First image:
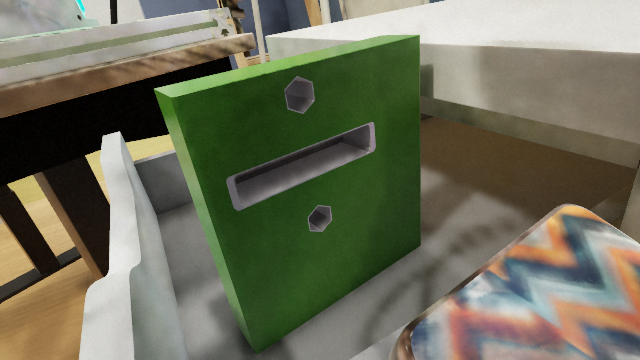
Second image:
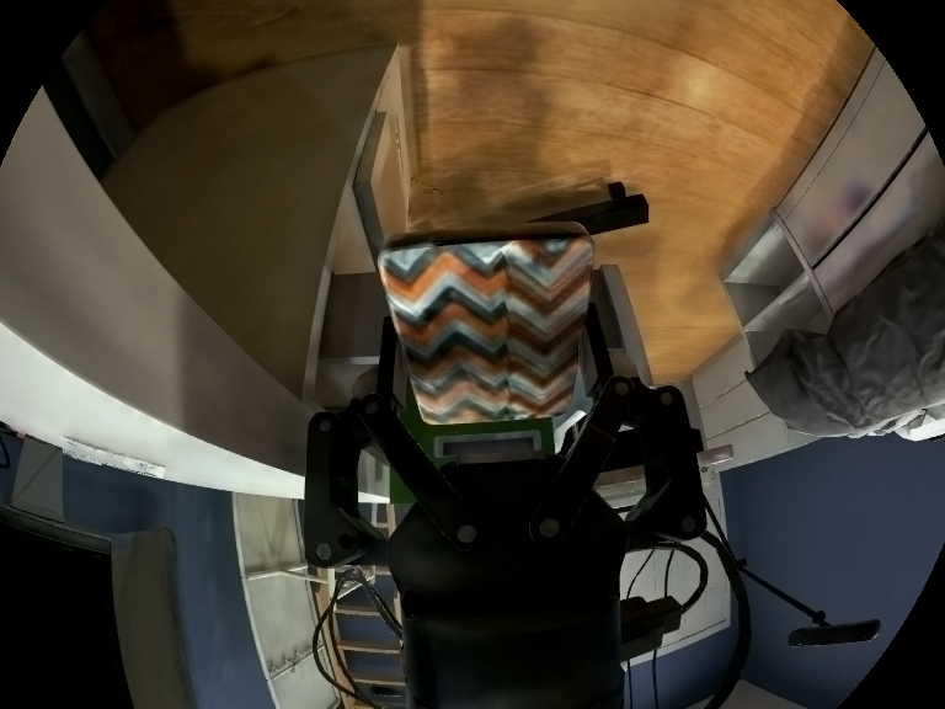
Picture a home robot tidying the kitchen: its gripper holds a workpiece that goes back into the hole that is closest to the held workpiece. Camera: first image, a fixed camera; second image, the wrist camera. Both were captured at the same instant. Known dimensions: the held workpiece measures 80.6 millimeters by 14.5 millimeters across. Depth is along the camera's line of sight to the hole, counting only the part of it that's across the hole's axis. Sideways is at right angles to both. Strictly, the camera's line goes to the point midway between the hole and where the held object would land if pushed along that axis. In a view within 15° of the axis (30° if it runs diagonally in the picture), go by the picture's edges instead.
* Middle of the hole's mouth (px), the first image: (311, 162)
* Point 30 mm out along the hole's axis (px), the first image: (347, 180)
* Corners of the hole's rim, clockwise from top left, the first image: (233, 176), (369, 123), (371, 151), (241, 208)
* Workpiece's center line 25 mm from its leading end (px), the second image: (494, 382)
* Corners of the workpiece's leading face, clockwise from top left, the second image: (430, 406), (559, 396), (564, 417), (428, 426)
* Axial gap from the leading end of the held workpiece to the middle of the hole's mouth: 101.9 mm
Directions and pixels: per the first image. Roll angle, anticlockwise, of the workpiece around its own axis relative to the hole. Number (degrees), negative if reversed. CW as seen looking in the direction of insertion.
0
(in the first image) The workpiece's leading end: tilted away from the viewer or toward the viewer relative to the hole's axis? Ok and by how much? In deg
Toward, 15°
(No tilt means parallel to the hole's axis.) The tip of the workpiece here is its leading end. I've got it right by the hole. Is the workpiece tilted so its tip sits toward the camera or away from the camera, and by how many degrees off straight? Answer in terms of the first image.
Tip toward the camera, 15°
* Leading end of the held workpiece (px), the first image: (485, 266)
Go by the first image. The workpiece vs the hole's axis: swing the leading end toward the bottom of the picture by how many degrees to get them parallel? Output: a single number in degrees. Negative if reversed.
16
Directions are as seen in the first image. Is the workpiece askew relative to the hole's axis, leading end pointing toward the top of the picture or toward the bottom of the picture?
Up
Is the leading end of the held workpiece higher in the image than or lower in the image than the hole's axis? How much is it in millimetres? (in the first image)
Lower, 5.2 mm
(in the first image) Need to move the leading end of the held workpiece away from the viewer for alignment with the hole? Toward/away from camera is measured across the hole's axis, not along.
Yes
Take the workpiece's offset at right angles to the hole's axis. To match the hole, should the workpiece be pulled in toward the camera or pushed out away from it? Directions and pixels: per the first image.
Pushed out
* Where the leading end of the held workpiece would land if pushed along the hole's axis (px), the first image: (297, 166)
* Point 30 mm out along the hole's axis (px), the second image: (486, 437)
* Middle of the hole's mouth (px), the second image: (487, 444)
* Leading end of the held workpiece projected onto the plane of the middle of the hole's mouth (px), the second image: (497, 444)
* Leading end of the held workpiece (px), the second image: (495, 412)
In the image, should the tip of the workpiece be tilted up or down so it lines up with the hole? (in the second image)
up
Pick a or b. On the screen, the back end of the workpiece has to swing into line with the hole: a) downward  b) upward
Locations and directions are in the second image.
a
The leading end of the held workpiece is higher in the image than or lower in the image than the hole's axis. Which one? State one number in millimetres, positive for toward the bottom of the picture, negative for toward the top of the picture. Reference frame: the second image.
0.3
